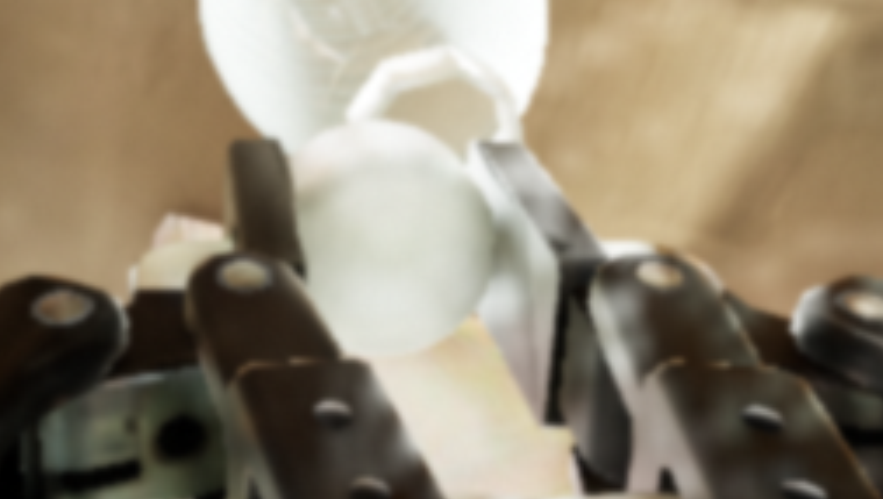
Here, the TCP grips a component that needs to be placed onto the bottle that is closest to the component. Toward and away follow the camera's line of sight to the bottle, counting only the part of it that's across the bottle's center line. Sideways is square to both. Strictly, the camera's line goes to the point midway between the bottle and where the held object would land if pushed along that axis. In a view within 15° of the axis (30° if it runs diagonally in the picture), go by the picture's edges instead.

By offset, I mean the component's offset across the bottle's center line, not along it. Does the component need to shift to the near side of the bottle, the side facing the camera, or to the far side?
near

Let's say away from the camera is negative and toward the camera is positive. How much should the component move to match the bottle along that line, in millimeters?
+3 mm

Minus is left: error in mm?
-13 mm

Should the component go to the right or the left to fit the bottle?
It should go to the right.

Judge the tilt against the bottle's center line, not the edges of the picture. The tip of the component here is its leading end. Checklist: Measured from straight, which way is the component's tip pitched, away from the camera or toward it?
The tip is pitched 6° away from the camera.

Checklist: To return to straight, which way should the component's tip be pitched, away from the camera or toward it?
The tip should be pitched 6° toward the camera.

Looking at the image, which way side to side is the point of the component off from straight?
Left

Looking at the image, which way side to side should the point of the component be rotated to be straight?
Right
